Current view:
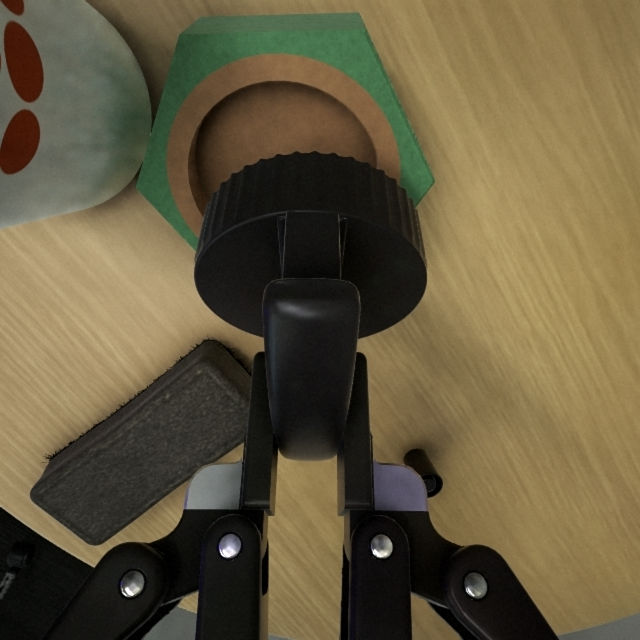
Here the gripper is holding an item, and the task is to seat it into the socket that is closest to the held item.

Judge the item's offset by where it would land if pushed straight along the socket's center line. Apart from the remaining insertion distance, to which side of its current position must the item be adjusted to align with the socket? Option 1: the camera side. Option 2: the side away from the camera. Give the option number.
1
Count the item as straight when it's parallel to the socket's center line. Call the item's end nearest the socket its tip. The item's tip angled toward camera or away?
toward
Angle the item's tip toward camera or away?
away
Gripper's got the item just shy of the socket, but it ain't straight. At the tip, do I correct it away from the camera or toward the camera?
Away
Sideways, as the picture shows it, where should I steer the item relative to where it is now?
Further left
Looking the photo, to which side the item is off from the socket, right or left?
Right
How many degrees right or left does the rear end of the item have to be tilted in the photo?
2° left.
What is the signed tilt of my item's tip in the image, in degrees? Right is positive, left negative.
-2°
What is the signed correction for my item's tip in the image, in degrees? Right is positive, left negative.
2°
